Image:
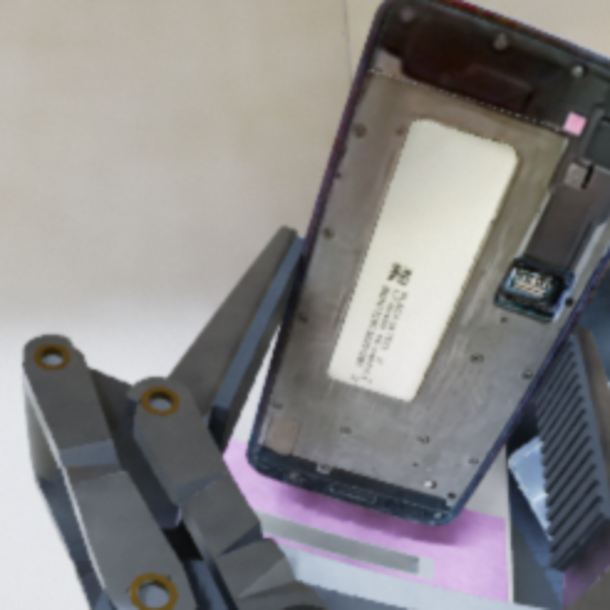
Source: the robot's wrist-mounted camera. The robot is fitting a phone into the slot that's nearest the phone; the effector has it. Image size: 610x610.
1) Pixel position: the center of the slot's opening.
(322, 540)

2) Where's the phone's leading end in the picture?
(347, 495)

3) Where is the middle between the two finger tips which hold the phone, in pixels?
(429, 293)

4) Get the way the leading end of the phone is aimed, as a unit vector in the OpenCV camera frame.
[-0.31, 0.83, 0.47]

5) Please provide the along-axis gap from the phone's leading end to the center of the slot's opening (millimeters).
25.4 mm

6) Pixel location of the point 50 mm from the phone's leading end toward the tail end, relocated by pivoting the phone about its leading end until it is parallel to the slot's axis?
(398, 386)

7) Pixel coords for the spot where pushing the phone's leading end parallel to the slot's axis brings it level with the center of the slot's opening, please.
(327, 537)

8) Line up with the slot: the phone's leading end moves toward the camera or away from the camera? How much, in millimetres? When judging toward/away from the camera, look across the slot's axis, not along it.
Toward, 1.9 mm

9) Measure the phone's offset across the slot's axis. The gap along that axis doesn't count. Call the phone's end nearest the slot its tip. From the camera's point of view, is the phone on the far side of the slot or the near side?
The far side

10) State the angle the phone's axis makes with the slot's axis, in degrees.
1°
